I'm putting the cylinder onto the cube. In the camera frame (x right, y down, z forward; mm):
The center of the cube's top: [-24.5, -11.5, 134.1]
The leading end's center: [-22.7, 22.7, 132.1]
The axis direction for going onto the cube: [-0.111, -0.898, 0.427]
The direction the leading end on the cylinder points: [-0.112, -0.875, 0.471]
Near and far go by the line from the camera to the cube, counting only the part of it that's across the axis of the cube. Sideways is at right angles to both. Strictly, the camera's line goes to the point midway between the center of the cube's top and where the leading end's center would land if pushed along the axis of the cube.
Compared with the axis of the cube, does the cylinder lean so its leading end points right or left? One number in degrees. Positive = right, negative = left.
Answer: 0
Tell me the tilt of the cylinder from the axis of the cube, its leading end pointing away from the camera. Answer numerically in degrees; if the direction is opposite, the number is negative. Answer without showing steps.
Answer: 3
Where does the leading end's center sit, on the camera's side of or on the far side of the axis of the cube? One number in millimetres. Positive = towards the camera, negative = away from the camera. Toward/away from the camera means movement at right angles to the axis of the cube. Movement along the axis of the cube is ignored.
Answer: -13.0
